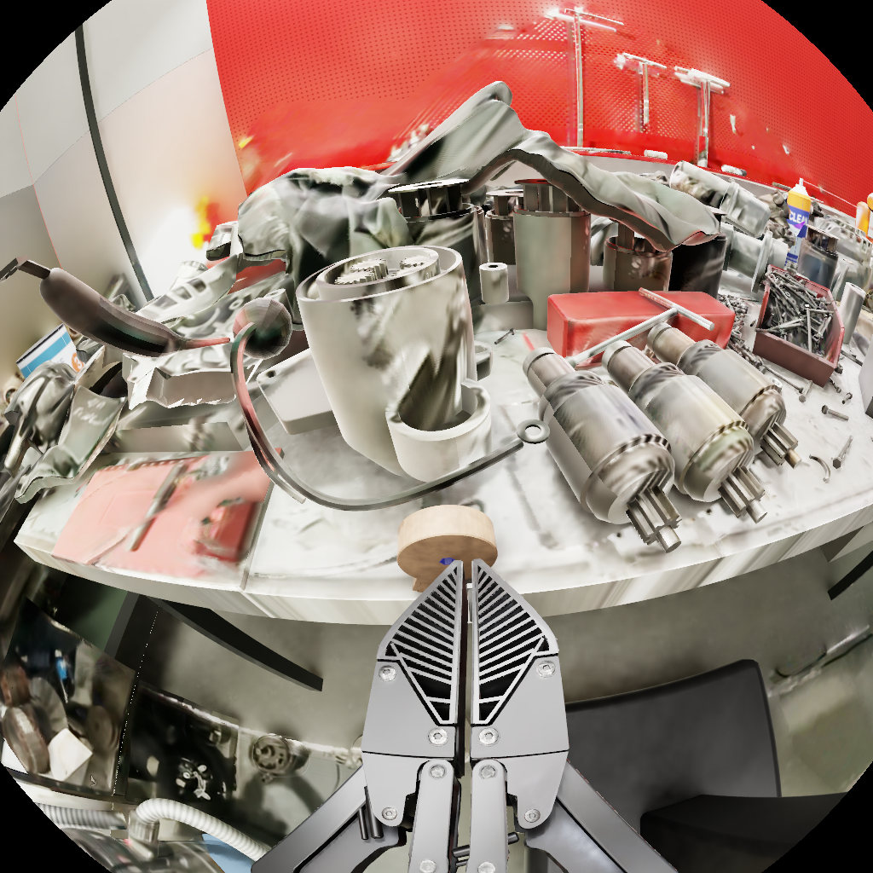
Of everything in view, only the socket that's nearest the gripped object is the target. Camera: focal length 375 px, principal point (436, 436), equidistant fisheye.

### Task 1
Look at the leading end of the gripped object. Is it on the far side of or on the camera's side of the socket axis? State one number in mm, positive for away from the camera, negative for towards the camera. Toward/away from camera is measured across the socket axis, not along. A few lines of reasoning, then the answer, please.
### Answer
Leading end at (470, 586), socket at (447, 561)
Gap along the axis ≈ 11.7 mm
Pushed straight in, it lands at (468, 562)
Its miss has a component of 2.8 px away from the camera
Scale that way ≈ 1.08 px/mm
Offset = 2.8 / 1.08 = 2.6 mm
Answer: 2.6

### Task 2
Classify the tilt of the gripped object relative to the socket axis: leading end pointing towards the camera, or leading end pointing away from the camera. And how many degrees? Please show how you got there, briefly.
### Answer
If it were straight, the gripped object would be seen about 66° from end-on
It's seen about 55° from end-on
Its rear end leans 66 - 55 = 11° towards the camera, so its leading end points away from the camera
Answer: 11 degrees away
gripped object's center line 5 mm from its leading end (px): (471, 596)
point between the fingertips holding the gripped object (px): (469, 585)
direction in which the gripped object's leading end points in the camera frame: [-0.01, -0.52, 0.85]
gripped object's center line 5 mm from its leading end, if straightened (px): (471, 597)
